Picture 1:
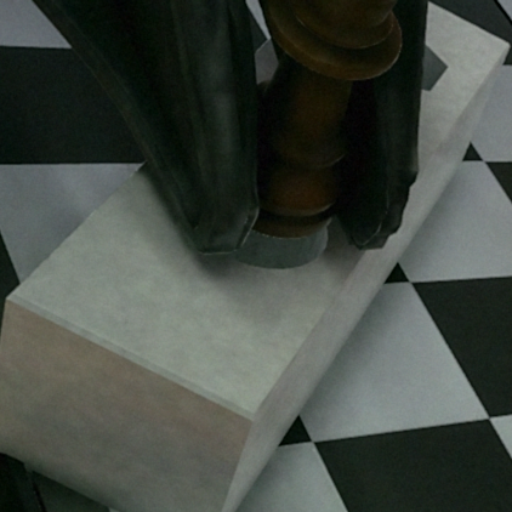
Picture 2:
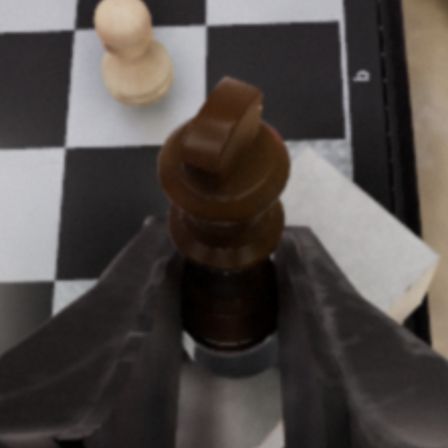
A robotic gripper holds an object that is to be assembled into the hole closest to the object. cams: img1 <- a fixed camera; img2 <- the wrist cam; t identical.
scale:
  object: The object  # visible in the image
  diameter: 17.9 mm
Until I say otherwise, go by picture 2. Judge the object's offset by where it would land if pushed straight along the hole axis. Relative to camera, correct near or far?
Near

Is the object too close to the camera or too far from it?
Too far

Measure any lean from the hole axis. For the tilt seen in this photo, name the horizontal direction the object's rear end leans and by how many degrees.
Right, 5°

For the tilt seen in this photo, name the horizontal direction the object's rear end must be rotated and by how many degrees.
Left, 5°

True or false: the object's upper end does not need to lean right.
true

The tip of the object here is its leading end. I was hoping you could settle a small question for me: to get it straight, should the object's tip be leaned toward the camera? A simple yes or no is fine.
No

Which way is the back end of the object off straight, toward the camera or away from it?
Away from the camera, by 8°.

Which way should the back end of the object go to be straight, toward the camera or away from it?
Toward the camera, by 8°.
